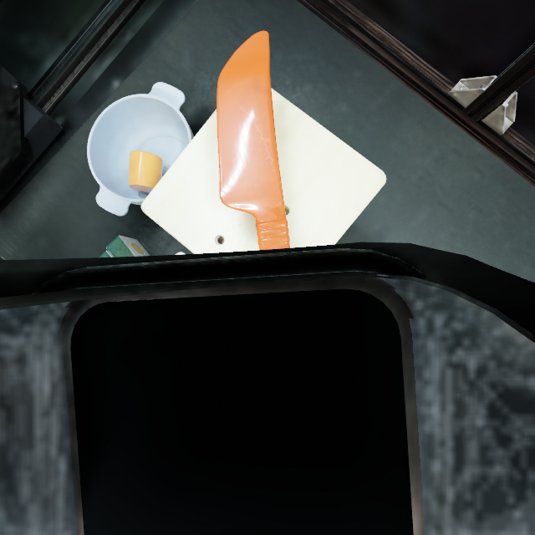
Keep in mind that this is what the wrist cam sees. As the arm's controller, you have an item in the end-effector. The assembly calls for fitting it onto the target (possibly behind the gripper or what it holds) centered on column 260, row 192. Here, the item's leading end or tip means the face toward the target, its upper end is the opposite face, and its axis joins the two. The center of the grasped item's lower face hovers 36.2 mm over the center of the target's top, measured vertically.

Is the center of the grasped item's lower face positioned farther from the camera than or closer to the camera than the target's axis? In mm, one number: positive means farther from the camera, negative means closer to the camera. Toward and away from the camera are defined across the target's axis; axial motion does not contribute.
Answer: -11.6
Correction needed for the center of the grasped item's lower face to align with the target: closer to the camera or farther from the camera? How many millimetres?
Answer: 11.6 mm farther
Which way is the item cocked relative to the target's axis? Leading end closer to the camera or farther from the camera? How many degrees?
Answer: 4° farther
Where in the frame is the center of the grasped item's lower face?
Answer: (269, 188)
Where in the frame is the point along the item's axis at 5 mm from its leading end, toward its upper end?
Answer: (268, 186)
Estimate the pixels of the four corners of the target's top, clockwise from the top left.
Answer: (247, 68), (391, 176), (274, 320), (136, 207)
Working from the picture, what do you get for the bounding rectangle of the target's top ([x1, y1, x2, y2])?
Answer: [136, 68, 391, 320]
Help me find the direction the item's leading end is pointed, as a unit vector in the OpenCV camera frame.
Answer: [0.05, -0.04, 1.00]
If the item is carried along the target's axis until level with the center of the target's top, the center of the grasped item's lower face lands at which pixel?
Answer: (271, 204)
